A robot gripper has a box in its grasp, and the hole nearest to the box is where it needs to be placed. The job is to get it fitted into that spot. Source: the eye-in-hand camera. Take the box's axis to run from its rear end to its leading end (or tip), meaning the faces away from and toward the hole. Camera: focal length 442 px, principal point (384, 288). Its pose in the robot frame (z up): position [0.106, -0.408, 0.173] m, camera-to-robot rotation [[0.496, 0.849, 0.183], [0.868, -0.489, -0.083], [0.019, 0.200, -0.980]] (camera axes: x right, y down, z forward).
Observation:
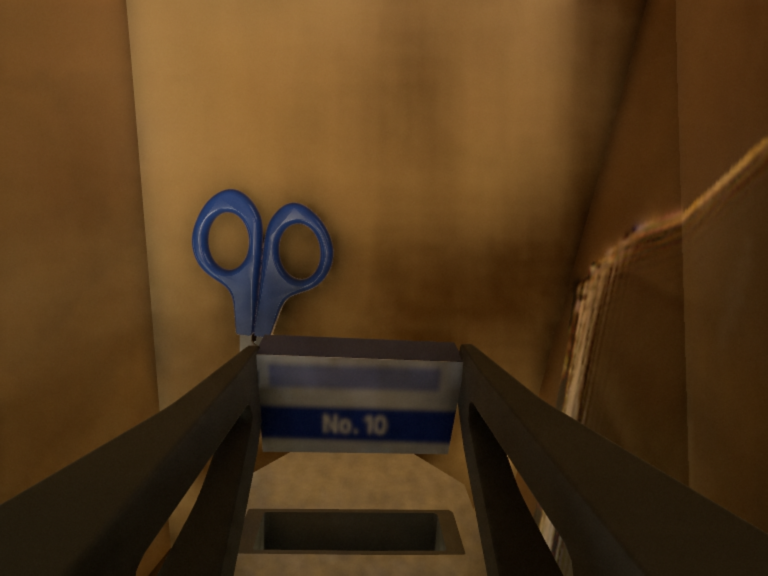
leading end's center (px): (356, 439)
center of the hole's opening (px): (351, 530)
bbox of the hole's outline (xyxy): [251, 511, 446, 550]
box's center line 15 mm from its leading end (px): (359, 390)
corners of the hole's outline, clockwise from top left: (263, 511), (437, 512), (446, 550), (251, 550)
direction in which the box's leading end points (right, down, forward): [-0.06, 0.96, 0.27]
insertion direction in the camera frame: [-0.05, 0.98, 0.20]
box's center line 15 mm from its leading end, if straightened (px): (359, 388)
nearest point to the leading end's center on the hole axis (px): (354, 445)
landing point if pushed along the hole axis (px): (353, 522)

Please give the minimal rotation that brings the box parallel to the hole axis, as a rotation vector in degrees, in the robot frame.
[-2, -4, 1]

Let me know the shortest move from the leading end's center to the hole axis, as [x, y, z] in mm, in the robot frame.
[-0.2, -0.3, 3.2]

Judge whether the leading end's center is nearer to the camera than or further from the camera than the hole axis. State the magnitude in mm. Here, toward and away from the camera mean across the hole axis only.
3 mm further

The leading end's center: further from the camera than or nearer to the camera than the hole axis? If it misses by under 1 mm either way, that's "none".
further

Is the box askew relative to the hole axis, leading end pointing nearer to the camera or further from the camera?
further

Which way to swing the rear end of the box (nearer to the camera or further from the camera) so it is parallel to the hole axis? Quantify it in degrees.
4 deg further
